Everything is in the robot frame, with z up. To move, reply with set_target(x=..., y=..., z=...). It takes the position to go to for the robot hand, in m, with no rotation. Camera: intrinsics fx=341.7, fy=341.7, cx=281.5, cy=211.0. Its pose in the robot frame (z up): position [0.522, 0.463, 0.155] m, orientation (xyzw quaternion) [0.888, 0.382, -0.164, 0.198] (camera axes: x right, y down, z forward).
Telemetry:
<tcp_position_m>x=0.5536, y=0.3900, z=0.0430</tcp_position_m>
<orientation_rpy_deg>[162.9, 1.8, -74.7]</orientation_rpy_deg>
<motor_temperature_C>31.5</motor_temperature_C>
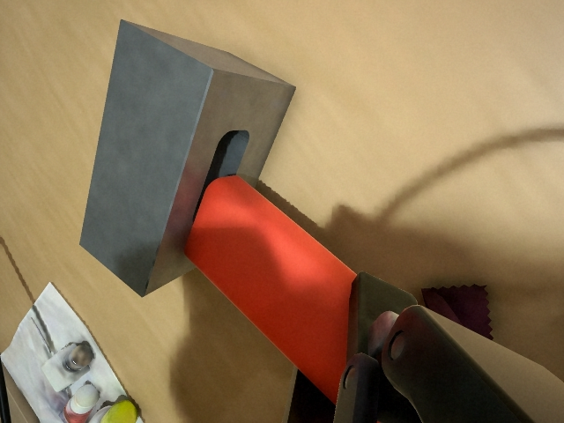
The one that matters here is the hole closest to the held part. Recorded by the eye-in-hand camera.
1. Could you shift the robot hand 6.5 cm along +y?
set_target(x=0.5536, y=0.4550, z=0.0430)

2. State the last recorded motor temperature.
31.5 C
